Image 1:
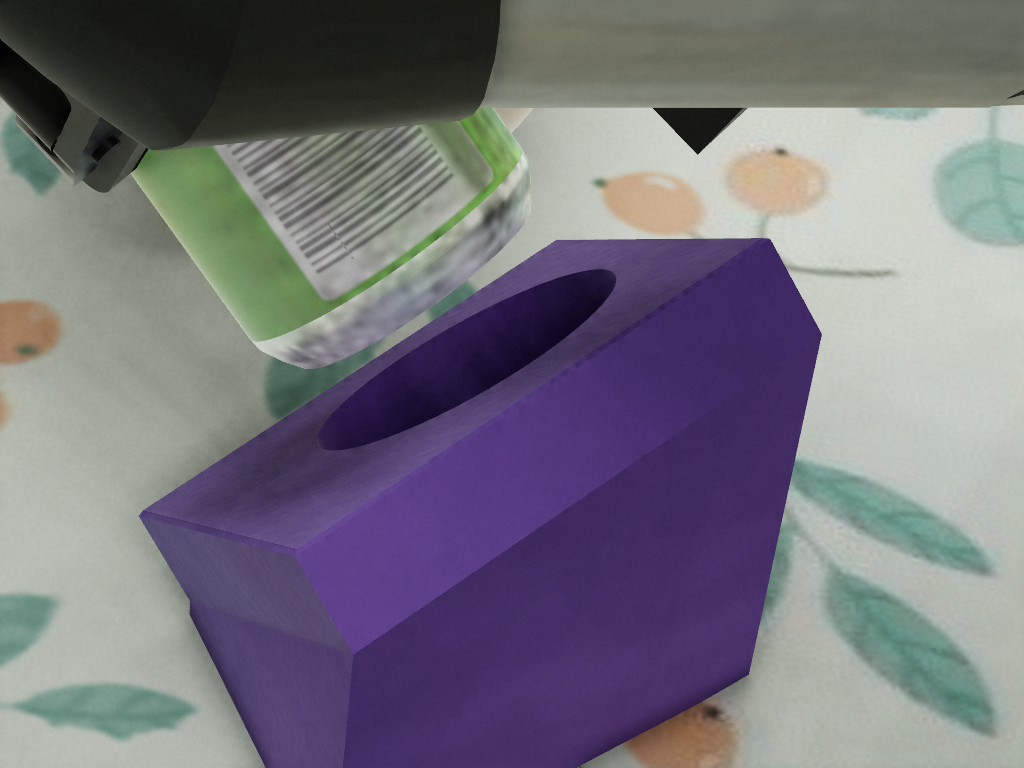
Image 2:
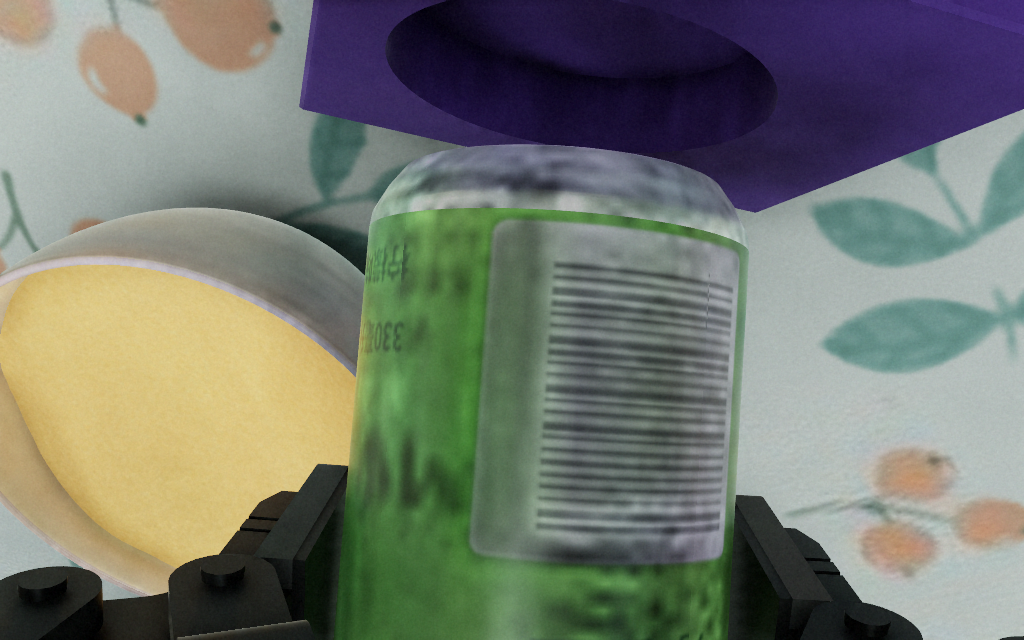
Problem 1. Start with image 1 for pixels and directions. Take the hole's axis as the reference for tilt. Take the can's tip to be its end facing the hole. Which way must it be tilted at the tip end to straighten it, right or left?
left
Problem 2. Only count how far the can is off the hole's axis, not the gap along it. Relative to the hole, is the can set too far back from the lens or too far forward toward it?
Too far back from the lens, 2.5 mm.
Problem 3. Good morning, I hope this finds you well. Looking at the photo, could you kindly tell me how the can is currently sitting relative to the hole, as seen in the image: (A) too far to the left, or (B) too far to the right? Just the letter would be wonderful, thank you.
A
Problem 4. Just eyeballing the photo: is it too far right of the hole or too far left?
It's too far left.
